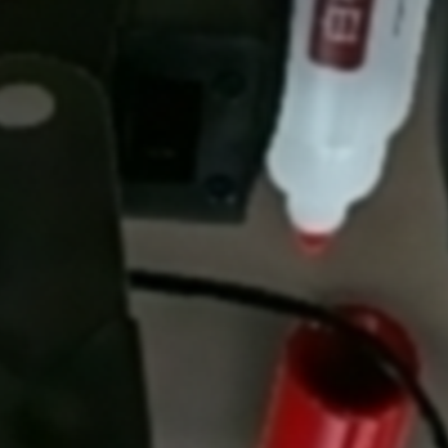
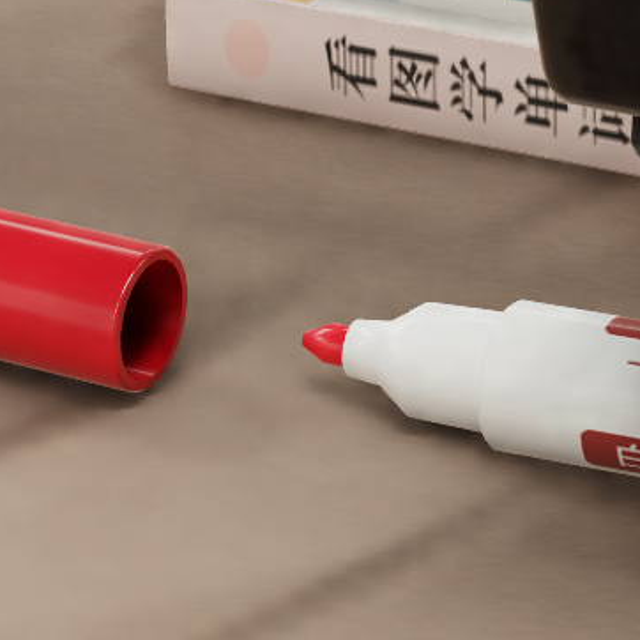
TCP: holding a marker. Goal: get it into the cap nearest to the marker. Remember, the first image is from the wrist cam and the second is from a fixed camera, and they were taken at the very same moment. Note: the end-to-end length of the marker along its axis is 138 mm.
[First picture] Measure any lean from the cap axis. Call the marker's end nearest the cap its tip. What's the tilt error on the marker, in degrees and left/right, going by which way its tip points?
3° right
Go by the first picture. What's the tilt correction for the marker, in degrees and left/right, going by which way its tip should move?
3° left
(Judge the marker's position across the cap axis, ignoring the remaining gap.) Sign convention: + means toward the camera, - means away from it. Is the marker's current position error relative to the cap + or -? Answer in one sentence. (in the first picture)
The error is -.
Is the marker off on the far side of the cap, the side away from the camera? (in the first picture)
Yes
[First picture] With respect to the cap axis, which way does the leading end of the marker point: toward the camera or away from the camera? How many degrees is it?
away, 2°
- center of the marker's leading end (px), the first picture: (311, 246)
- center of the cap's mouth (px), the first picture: (354, 358)
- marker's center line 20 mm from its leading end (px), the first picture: (330, 122)
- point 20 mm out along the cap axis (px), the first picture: (385, 241)
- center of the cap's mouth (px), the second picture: (151, 320)
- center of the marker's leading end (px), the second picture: (304, 339)
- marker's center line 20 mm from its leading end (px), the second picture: (471, 368)
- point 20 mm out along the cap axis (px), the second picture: (311, 357)
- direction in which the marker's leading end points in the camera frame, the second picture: [-0.89, -0.16, 0.43]
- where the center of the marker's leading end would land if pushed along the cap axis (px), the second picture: (187, 311)
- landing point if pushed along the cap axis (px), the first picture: (290, 333)
